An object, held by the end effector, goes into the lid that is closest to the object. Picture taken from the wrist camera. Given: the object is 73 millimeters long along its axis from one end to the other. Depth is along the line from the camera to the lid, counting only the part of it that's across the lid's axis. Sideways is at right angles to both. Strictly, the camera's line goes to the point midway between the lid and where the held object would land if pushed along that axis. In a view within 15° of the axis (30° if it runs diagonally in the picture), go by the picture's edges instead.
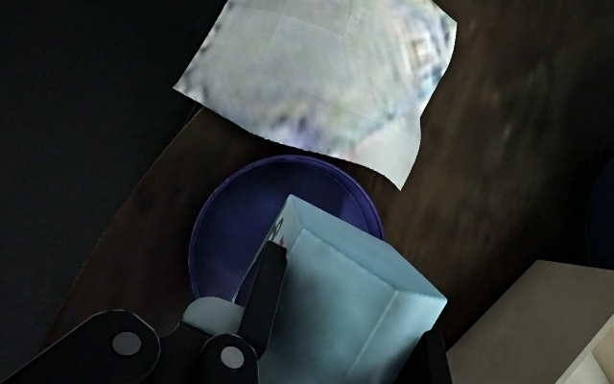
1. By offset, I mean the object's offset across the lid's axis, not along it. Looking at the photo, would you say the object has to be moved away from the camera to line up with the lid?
No
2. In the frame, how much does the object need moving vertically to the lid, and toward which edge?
3 mm, toward the top edge
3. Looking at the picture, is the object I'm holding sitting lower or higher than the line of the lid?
lower
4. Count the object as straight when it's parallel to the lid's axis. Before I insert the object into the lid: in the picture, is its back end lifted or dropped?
Dropped
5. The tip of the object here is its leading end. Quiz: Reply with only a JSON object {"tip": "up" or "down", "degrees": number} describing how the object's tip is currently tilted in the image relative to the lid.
{"tip": "up", "degrees": 16}
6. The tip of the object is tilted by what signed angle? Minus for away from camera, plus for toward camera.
-9°
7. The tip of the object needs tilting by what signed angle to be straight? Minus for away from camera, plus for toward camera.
+9°
